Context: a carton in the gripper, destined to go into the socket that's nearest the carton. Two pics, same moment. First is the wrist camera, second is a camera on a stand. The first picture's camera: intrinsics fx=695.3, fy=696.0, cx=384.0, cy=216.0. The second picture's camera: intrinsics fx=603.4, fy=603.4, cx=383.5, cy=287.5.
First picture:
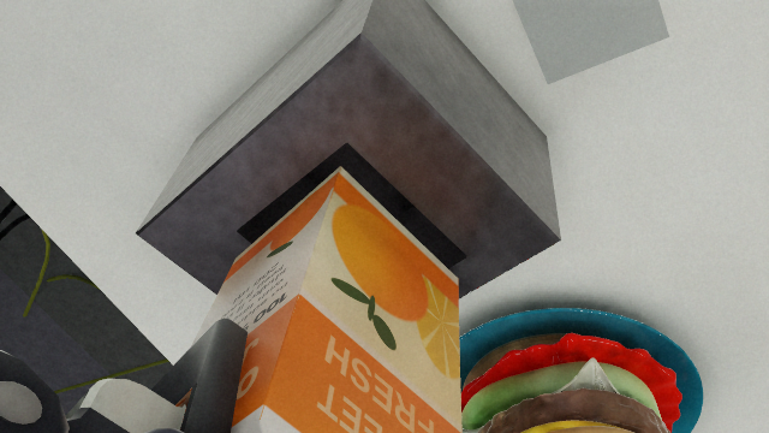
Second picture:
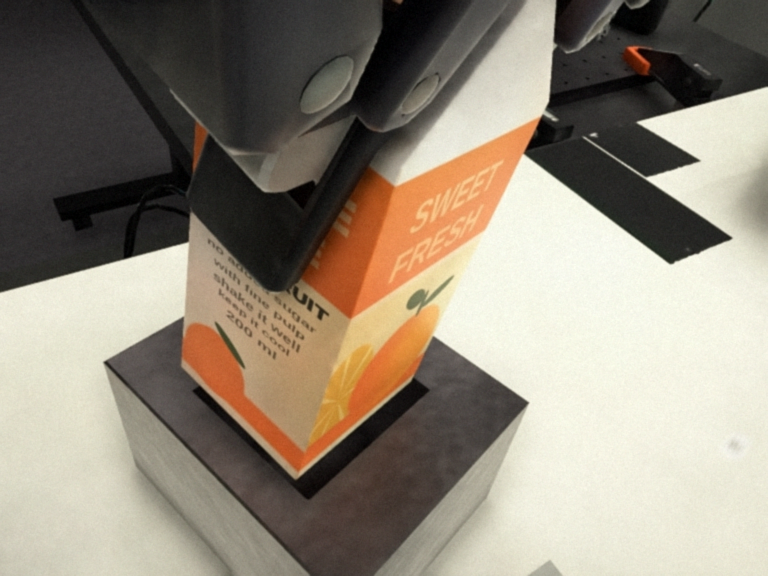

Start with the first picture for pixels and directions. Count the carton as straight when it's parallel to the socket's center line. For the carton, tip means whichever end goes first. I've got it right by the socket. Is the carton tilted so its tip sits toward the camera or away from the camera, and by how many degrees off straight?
Tip away from the camera, 8°
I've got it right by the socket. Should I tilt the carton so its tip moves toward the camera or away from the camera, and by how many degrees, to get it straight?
Tip toward the camera, 8°
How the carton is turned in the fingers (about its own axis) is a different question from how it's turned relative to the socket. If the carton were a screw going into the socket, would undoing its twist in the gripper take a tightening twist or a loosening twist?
It would take a loosening twist of 3 degrees.
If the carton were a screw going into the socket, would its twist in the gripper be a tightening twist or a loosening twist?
It would be a tightening twist of 3 degrees.
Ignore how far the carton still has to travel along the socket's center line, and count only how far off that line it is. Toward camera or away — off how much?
3 mm away from the camera.
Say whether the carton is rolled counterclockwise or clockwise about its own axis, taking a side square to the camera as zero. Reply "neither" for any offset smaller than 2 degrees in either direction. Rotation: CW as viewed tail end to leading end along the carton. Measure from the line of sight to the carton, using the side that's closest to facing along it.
clockwise
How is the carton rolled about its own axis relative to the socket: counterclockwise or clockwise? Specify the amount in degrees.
counterclockwise, 1 degree
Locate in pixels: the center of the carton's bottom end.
(345, 268)
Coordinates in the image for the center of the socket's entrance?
(350, 243)
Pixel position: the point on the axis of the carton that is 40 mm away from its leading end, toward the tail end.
(317, 386)
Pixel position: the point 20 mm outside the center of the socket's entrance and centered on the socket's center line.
(336, 301)
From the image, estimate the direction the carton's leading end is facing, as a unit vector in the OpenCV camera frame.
[0.09, -0.48, 0.87]
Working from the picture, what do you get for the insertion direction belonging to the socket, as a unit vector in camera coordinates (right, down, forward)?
[0.11, -0.60, 0.79]
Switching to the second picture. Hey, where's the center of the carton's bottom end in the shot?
(301, 374)
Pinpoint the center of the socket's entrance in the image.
(314, 390)
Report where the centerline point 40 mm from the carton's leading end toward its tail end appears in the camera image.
(335, 245)
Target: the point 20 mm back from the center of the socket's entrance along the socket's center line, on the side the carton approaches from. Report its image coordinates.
(317, 333)
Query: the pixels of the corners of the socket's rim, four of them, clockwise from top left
(191, 390), (319, 307), (430, 389), (307, 501)
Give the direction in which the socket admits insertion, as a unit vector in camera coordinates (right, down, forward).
[-0.11, 0.73, 0.67]
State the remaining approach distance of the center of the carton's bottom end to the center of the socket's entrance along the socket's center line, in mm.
6 mm
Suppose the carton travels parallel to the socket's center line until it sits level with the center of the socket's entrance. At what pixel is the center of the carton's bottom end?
(301, 389)
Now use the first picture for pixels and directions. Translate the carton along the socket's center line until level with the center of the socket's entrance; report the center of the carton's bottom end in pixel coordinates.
(349, 253)
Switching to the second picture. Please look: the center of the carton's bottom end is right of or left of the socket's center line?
left
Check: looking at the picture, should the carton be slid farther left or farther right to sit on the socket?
Farther right
